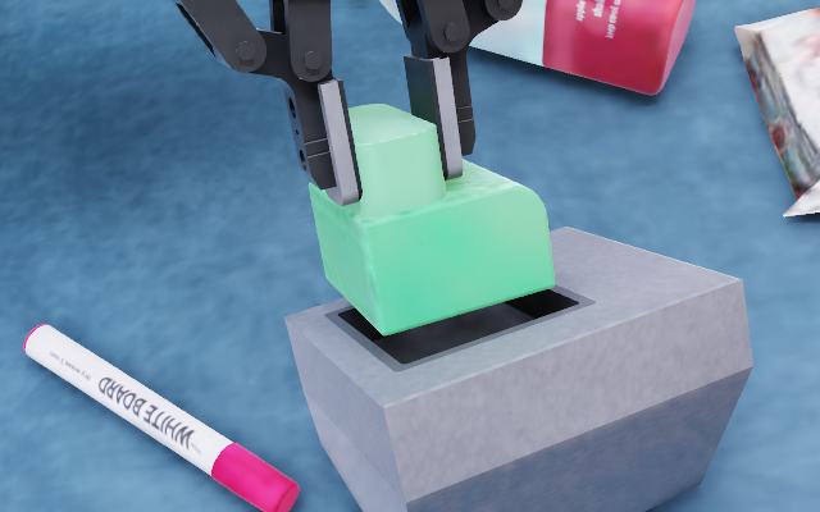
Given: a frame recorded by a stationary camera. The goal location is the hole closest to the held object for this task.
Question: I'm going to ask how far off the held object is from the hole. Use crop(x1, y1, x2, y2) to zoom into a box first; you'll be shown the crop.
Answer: crop(240, 80, 660, 500)
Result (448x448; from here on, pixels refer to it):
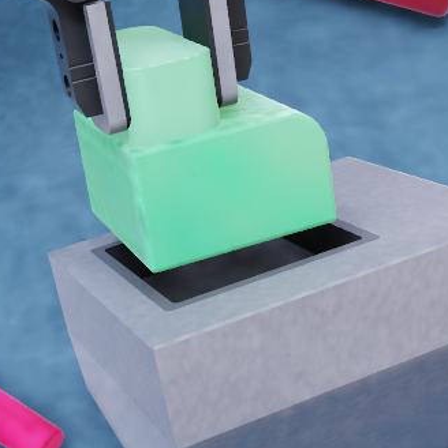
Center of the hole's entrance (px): (225, 244)
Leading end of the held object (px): (208, 217)
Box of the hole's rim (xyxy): [102, 196, 364, 304]
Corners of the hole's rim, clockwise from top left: (102, 249), (267, 196), (364, 238), (174, 304)
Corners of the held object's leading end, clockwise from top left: (91, 213), (252, 169), (339, 221), (152, 275)
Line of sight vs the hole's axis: 71 degrees
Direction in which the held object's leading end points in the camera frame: [0.15, 0.93, 0.32]
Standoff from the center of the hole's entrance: 9.5 mm
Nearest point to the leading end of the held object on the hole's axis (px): (220, 216)
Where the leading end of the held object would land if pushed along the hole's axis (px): (214, 244)
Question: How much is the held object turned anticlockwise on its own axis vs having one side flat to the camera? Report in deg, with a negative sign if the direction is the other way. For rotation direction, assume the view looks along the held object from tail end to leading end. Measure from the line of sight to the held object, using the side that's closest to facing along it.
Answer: 19
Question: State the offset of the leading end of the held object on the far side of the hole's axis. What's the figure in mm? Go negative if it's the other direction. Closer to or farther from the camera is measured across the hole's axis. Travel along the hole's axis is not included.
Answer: 1.8
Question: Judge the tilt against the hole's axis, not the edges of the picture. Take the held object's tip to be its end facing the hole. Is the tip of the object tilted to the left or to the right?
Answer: The tip is tilted to the left.
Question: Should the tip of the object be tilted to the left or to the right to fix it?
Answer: The tip should be tilted to the right.
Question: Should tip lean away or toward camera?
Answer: toward
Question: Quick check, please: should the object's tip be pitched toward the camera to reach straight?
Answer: Yes
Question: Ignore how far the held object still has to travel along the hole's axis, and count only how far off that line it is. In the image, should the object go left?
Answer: No
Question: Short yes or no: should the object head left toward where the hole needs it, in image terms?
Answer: No
